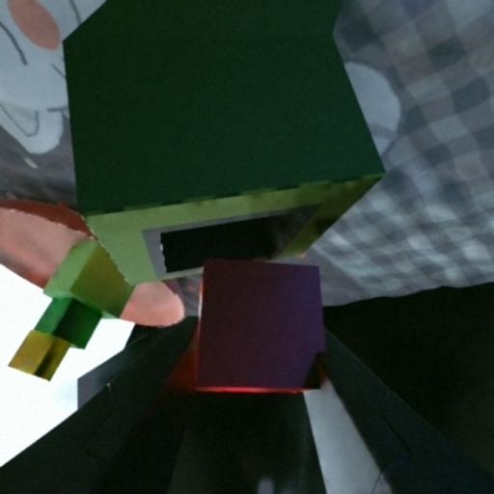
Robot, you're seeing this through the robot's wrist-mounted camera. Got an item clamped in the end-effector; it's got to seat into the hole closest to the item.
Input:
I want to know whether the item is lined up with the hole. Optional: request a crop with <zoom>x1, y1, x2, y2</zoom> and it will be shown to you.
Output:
<zoom>90, 140, 390, 440</zoom>
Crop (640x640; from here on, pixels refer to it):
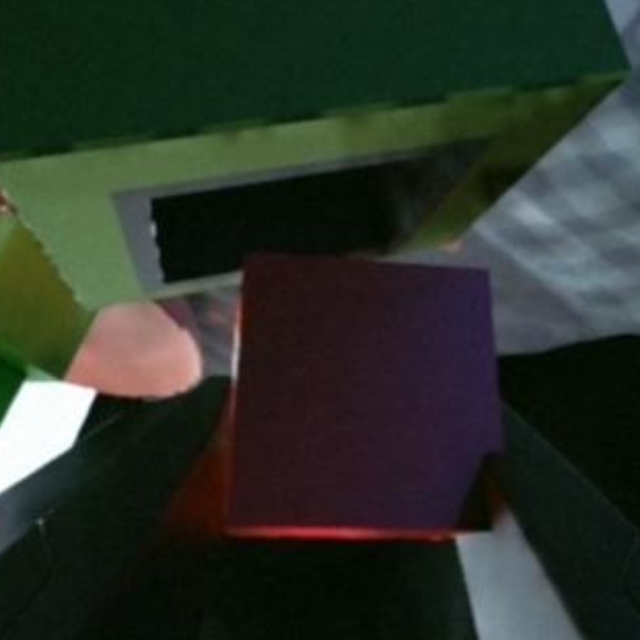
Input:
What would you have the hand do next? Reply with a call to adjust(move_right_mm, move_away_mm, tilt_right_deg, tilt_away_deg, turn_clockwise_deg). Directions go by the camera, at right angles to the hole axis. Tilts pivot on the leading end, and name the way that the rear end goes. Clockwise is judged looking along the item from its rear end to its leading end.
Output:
adjust(-4.7, -15.0, 13, 8, 0)
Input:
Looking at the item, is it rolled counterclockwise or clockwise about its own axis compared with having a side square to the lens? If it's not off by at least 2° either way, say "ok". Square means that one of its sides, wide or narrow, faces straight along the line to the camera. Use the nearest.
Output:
clockwise
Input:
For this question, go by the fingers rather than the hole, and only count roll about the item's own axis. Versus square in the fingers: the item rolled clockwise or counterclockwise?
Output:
clockwise
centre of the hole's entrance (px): (293, 226)
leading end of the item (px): (347, 299)
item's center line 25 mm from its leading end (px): (346, 491)
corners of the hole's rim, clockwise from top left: (146, 199), (462, 151), (389, 244), (163, 285)
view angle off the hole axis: 73°
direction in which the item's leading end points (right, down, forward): [0.01, -0.91, 0.41]
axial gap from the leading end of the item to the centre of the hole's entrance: 7 mm
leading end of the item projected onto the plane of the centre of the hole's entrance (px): (335, 249)
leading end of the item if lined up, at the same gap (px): (306, 284)
